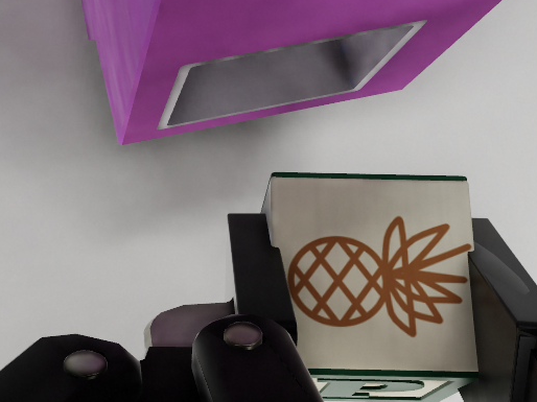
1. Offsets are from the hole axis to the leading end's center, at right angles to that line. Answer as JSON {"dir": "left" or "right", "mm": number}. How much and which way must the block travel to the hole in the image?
{"dir": "left", "mm": 6}

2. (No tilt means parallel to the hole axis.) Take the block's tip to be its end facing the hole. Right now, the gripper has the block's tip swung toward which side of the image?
Right

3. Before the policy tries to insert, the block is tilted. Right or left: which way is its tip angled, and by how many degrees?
Right, 12.3 degrees

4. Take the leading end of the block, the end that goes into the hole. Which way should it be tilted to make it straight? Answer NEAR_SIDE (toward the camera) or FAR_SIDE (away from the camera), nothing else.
NEAR_SIDE

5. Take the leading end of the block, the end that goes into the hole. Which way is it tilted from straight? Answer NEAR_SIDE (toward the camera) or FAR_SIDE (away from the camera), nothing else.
FAR_SIDE

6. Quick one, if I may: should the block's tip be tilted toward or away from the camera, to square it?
Toward

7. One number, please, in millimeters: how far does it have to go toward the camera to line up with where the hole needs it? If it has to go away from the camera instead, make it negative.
+10 mm

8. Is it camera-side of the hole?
No.
